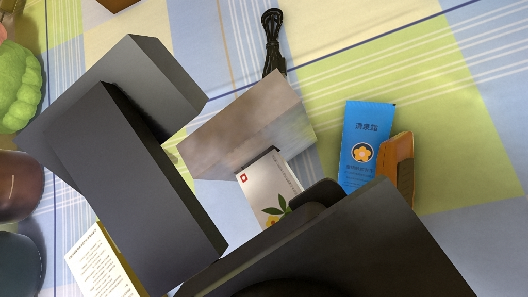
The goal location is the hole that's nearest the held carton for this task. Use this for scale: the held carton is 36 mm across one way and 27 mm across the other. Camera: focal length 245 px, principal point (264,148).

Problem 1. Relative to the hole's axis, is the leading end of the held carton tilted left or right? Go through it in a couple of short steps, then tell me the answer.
Leading end at (261,167)
30 mm back along its center line: (279,199)
If it were straight, that would be at (281,200)
The difference has a component of 1.6 px left
At about 1.35 px/mm, that's 1.6 / 1.35 = 1.2 mm
Its back end leans asin(1.2 / 30) = 2° that way, so its leading end points right
=> right
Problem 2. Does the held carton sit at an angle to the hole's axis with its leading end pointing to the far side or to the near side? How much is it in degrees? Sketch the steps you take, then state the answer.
If it were straight, the held carton would be seen about 77° from end-on
It's seen about 64° from end-on
Its back end leans 77 - 64 = 13° to the near side, so its leading end points to the far side
=> 13° to the far side
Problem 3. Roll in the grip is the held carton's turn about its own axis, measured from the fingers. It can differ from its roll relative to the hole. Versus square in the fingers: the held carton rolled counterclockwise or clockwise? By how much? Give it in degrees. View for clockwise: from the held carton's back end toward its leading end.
3° clockwise
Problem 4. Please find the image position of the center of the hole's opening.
(258,161)
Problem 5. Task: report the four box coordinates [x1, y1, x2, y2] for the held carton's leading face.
[234, 148, 284, 183]
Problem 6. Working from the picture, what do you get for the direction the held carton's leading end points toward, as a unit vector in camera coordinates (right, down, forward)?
[-0.45, -0.75, 0.49]
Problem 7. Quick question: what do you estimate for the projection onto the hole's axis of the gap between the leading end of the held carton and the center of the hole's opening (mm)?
5.4
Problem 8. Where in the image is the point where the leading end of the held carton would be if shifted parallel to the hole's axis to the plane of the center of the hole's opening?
(257,161)
